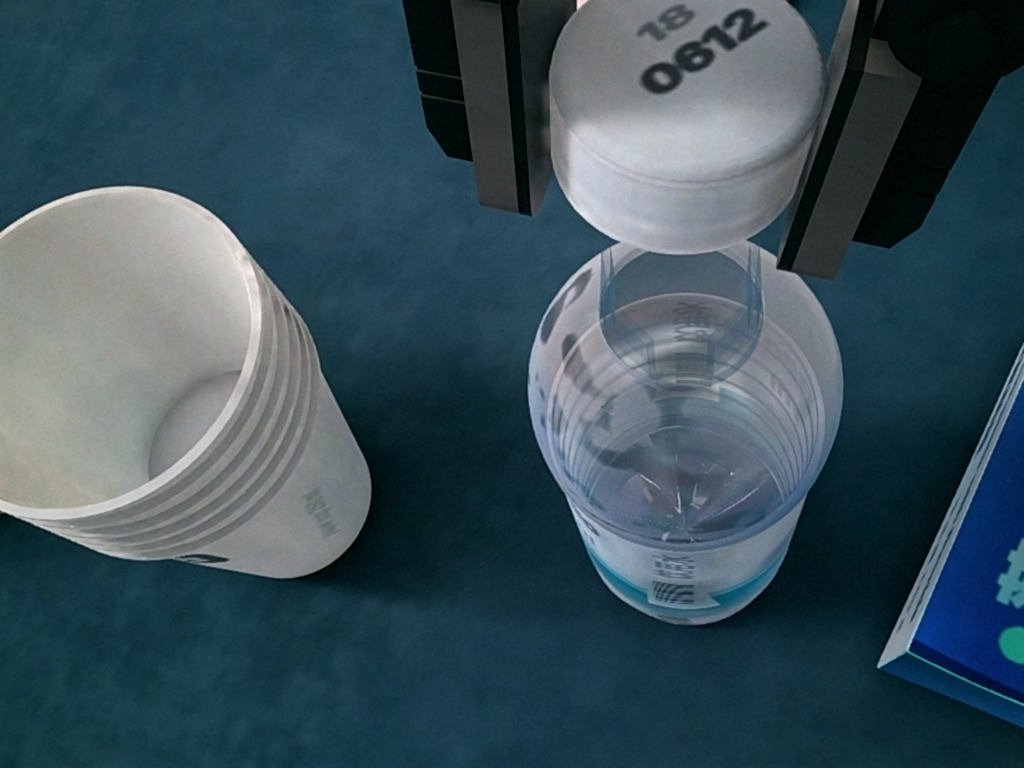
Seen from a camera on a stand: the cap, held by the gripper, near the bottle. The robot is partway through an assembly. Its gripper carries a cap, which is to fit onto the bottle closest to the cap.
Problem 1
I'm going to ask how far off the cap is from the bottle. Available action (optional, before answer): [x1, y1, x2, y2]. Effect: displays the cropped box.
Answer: [420, 0, 940, 520]
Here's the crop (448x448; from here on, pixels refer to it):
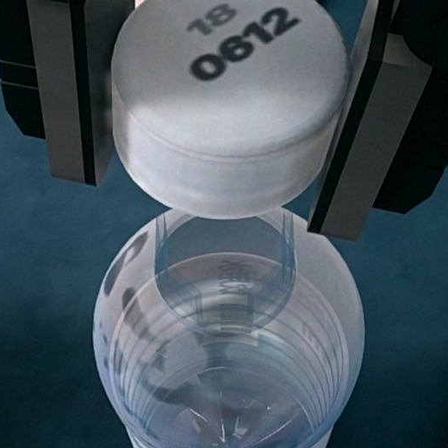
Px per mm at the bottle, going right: 5.9
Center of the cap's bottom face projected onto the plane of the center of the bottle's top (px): (222, 232)
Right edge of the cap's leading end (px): (329, 133)
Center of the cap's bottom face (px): (220, 132)

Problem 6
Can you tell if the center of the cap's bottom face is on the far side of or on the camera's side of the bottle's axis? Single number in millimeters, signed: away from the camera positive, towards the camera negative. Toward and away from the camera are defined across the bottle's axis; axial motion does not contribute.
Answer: +0.3
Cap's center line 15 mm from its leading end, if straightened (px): (219, 67)

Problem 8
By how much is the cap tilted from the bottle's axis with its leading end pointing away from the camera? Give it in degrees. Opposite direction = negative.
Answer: -4

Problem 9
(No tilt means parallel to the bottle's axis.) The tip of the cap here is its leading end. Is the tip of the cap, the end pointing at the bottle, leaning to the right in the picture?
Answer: No

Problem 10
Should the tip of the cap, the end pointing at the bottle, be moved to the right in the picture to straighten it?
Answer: Yes
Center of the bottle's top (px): (223, 233)
